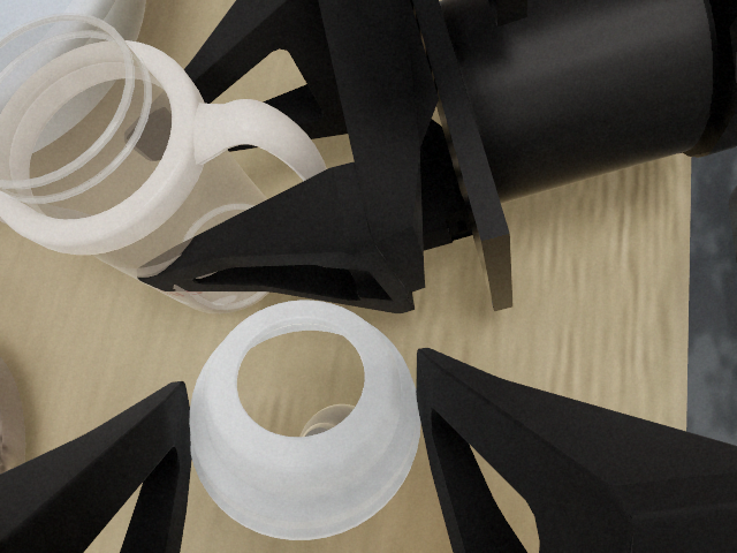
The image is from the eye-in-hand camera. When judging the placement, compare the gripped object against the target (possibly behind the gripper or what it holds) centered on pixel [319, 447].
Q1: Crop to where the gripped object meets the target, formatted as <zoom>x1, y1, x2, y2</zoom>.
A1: <zoom>90, 143, 500, 553</zoom>
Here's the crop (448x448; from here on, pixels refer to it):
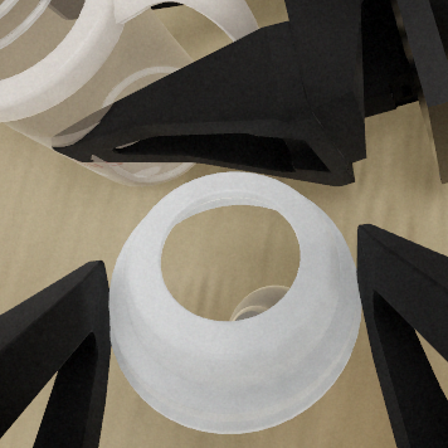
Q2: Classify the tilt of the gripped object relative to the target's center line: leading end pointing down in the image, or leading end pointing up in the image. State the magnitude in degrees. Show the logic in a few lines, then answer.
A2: Leading end at (237, 301)
20 mm back along its center line: (232, 260)
If it were straight, that would be at (206, 294)
The difference has a component of 33.6 px up in the image
At about 5.63 px/mm, that's 33.6 / 5.63 = 6.0 mm
Its rear end leans asin(6.0 / 20) = 17° that way, so its leading end points down in the image
=> 17 degrees down
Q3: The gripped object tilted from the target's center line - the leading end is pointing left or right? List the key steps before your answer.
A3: Leading end at (237, 301)
20 mm back along its center line: (232, 260)
If it were straight, that would be at (206, 294)
The difference has a component of 22.3 px right
At about 5.32 px/mm, that's 22.3 / 5.32 = 4.2 mm
Its rear end leans asin(4.2 / 20) = 12° that way, so its leading end points left
=> left
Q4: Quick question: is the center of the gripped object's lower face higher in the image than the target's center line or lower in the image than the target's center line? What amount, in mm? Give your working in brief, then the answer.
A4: Leading end at (237, 301), target at (250, 332)
Gap along the axis ≈ 12.8 mm
Pushed straight on, it lands at (252, 304)
Its miss has a component of 27.7 px up in the image
Scale that way ≈ 4.57 px/mm
Offset = 27.7 / 4.57 = 6.1 mm
=> 6.1 mm higher
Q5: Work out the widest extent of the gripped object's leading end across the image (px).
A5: 252
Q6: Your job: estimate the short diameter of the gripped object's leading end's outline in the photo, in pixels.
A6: 237
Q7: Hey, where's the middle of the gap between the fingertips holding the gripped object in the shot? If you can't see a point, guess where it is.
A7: (234, 268)
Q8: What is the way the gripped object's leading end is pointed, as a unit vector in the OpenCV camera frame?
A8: [-0.04, 0.57, 0.82]
